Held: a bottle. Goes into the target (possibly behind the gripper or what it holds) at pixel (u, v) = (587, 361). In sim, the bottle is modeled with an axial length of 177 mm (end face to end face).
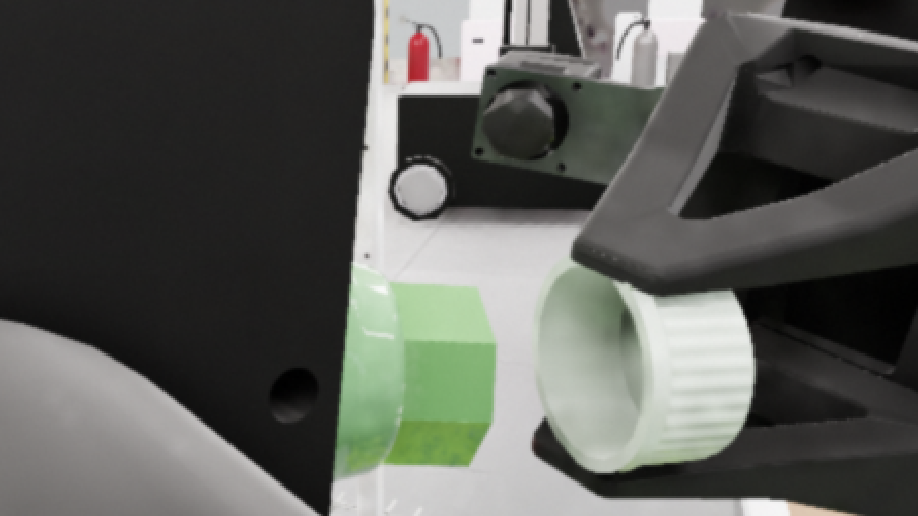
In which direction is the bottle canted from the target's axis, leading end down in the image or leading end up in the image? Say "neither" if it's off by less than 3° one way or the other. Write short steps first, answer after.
Leading end at (459, 372)
10 mm back along its center line: (392, 370)
If it were straight, that would be at (393, 378)
The difference has a component of 8.6 px up in the image
At about 7.08 px/mm, that's 8.6 / 7.08 = 1.2 mm
Its back end leans asin(1.2 / 10) = 7° that way, so its leading end points down in the image
=> Down
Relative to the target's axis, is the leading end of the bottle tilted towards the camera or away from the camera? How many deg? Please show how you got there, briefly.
If it were straight, the bottle would be seen about 67° from end-on
It's seen about 69° from end-on
Its back end leans 69 - 67 = 2° away from the camera, so its leading end points towards the camera
=> 2° towards
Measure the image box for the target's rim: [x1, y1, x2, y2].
[539, 265, 645, 459]
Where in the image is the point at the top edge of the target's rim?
(574, 265)
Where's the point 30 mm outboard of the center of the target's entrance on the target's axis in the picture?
(392, 379)
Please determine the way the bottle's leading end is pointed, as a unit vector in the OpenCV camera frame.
[0.99, 0.05, 0.12]
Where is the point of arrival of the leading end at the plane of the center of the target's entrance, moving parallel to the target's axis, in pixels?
(585, 361)
